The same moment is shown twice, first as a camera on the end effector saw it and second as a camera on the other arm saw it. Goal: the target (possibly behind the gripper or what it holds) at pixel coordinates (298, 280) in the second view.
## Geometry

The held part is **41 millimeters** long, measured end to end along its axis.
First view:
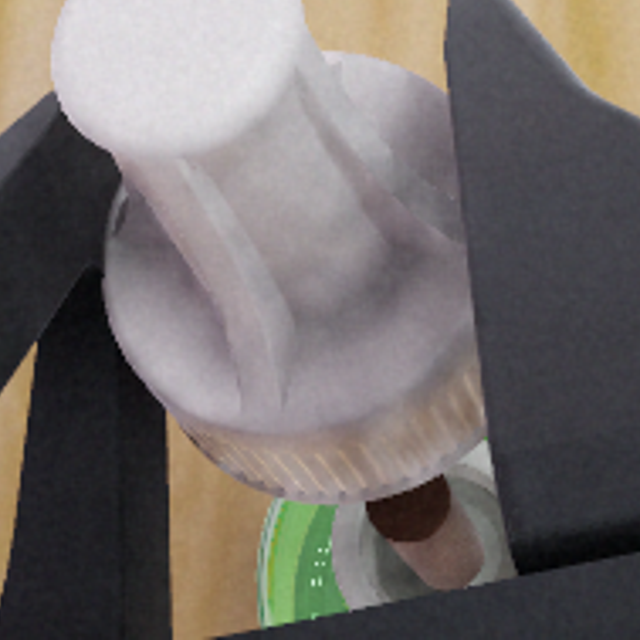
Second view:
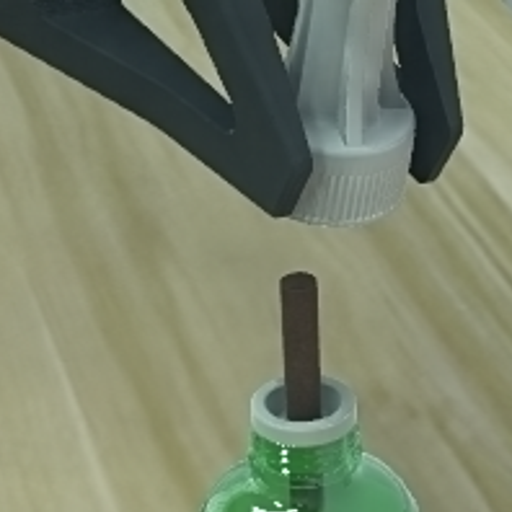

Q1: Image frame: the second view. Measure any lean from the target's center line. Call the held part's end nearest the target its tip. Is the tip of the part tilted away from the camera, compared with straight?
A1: Yes
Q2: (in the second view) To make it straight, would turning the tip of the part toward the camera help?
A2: Yes
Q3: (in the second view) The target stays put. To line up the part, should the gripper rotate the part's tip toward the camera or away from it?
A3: Rotate the tip 6.2° toward the camera.
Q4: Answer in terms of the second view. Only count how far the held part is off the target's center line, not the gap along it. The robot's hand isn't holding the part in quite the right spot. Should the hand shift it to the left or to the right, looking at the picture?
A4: It should shift it to the left.
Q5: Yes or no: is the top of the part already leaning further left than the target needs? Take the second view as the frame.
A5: no
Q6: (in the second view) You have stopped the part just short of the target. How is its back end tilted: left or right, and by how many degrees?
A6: Right, 8.7°
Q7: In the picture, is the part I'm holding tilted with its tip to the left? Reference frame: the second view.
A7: Yes
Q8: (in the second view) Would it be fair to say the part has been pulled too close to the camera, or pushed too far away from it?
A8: pulled
